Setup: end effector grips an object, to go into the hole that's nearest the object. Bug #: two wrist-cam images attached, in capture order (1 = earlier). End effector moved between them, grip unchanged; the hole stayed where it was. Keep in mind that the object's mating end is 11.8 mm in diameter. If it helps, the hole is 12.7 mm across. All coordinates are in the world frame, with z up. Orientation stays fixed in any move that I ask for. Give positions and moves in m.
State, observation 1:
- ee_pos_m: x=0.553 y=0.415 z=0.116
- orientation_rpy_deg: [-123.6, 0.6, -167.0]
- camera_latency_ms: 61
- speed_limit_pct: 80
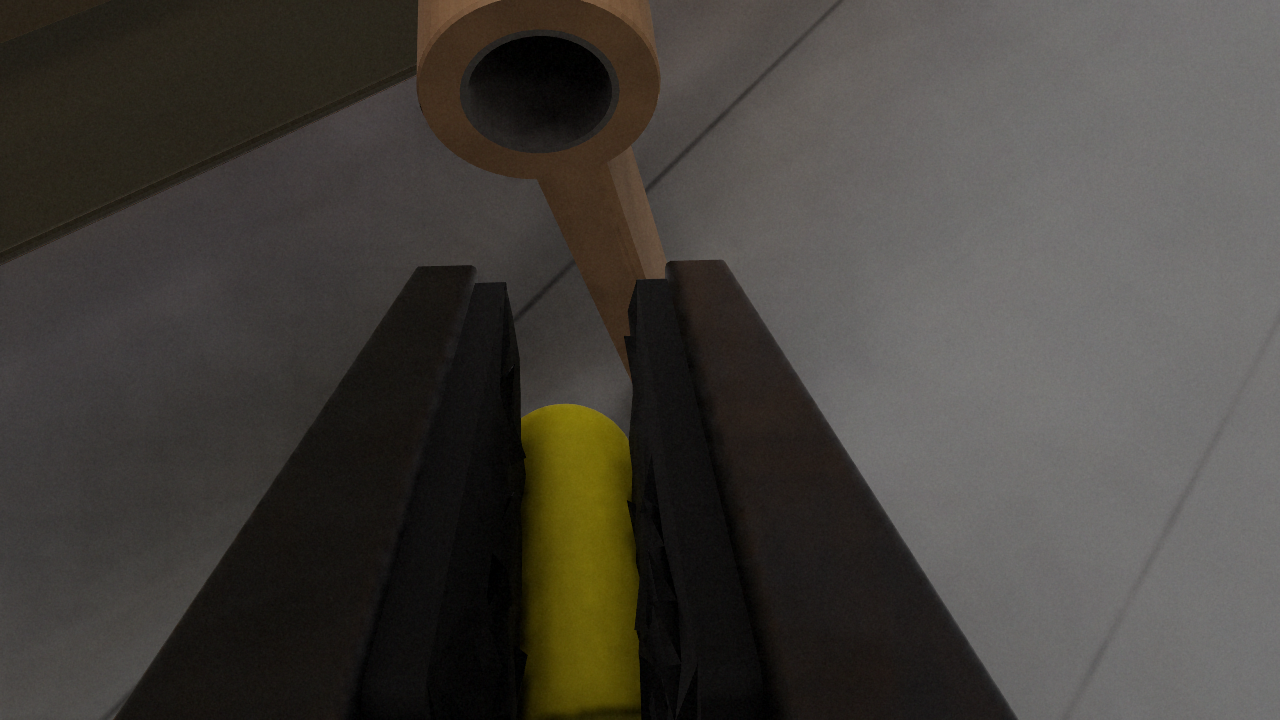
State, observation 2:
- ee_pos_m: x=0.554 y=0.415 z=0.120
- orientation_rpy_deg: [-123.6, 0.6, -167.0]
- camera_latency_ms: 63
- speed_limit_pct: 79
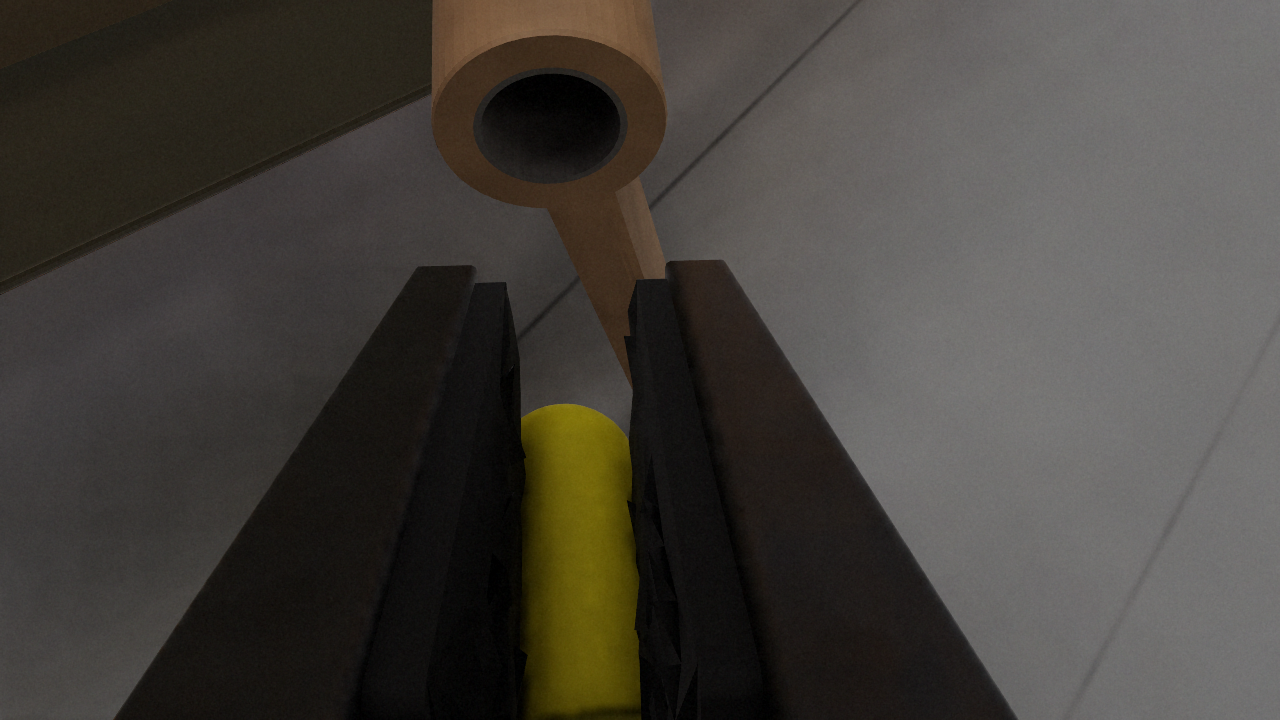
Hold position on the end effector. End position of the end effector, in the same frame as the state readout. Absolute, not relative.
x=0.554 y=0.415 z=0.120
